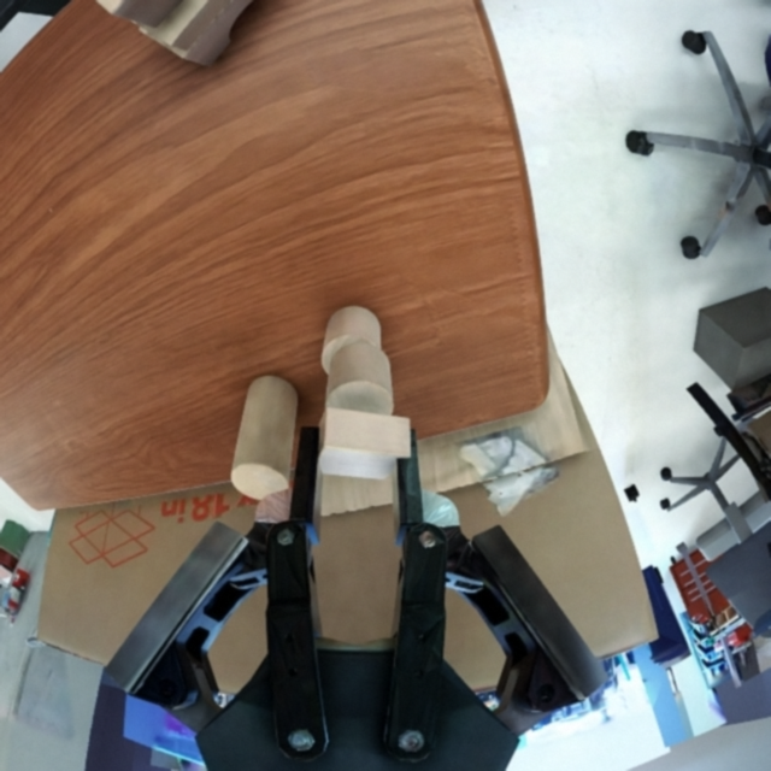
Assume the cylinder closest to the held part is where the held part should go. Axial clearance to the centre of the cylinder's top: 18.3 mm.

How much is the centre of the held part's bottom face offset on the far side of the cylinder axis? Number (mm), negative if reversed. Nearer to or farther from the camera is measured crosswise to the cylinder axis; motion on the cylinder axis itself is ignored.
-6.9
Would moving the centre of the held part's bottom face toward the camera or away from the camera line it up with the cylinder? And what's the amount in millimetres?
Away, 6.9 mm
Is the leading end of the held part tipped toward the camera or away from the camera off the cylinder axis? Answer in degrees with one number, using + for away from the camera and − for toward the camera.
-23
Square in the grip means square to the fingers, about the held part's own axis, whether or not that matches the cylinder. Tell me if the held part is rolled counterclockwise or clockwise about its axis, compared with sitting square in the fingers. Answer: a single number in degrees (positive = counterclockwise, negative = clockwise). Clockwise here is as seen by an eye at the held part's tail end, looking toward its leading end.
-15
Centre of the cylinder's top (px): (359, 409)
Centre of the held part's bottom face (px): (358, 427)
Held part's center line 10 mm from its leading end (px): (358, 453)
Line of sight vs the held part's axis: 67°
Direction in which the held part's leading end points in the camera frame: [-0.01, -0.87, 0.50]
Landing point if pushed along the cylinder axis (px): (359, 396)
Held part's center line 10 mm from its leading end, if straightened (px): (358, 447)
